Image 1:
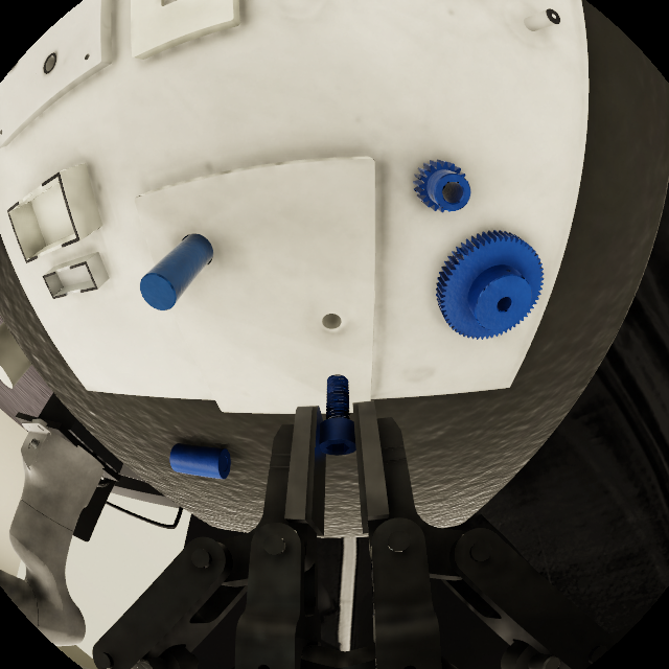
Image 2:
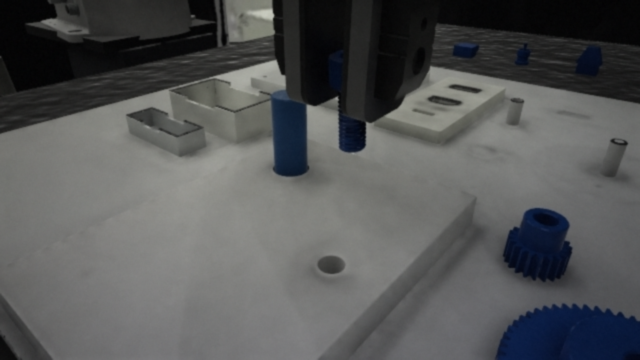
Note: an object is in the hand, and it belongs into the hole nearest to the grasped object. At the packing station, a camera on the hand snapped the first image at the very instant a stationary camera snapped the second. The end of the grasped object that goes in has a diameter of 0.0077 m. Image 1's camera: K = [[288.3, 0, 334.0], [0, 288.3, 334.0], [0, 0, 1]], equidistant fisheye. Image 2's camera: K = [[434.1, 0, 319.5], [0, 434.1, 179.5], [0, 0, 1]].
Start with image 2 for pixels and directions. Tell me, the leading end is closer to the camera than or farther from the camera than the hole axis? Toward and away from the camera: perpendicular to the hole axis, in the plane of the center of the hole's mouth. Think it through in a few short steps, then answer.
Image 2: leading end at (352, 146), hole at (331, 264)
Image 1: leading end at (337, 380), hole at (331, 321)
Let g be the gap along the axis, d the offset away from image 2's camera, and s the offset to the right in image 2
s ≈ 5.4 mm
In image 2 it looks 33.3 mm out along the axis: 0.77 g + 0.64 d - 0.02 s = 33.3
In image 1 it looks 21.1 mm out along the axis: 0.6 g - 0.6 d - 0.53 s = 21.1
Solving: g = 41.8 mm, d = 1.9 mm
Answer: farther

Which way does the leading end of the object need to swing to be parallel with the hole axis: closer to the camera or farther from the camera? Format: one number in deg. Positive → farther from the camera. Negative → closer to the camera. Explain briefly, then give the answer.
If it were straight, the object would be seen about 65° from end-on
It's seen about 62° from end-on
Its back end leans 65 - 62 = 3° closer to the camera, so its leading end points farther from the camera
Answer: -3

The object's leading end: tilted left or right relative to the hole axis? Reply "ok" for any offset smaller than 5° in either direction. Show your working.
Leading end at (352, 146)
10 mm back along its center line: (352, 114)
If it were straight, that would be at (353, 114)
The difference has a component of 1.3 px left
At about 3.62 px/mm, that's 1.3 / 3.62 = 0.4 mm
Its back end leans asin(0.4 / 10) = 2° that way, so its leading end points right
Answer: ok
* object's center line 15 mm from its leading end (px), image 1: (337, 416)
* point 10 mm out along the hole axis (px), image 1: (331, 334)
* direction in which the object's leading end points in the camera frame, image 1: [0.00, -0.68, 0.73]
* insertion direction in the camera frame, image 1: [0.01, -0.63, 0.78]
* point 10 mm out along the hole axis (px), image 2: (332, 239)
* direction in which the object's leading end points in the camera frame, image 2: [0.04, 0.85, 0.53]
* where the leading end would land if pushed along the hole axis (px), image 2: (347, 260)
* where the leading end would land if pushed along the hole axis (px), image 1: (337, 313)

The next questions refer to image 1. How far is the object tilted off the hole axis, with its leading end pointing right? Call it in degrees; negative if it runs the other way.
0
